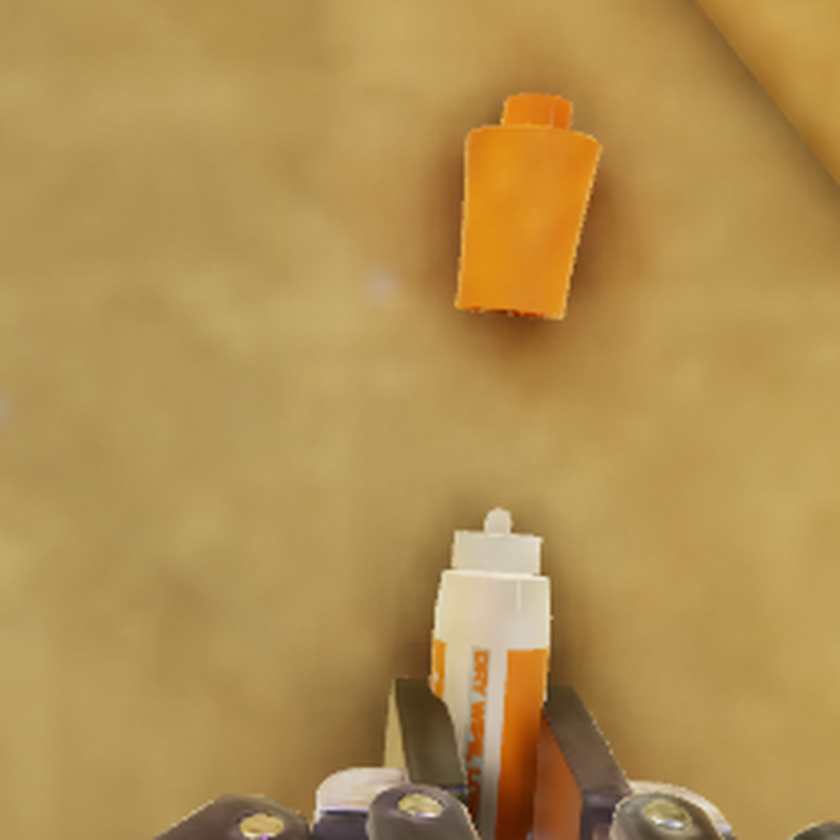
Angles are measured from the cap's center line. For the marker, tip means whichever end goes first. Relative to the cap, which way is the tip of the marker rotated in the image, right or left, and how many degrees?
Left, 4 degrees

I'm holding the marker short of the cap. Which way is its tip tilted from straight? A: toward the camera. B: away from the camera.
B

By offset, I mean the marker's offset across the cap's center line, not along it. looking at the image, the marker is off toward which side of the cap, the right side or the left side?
the right side

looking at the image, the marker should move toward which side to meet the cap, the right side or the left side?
the left side

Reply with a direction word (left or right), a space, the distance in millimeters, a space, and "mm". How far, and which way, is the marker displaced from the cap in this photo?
right 2.7 mm
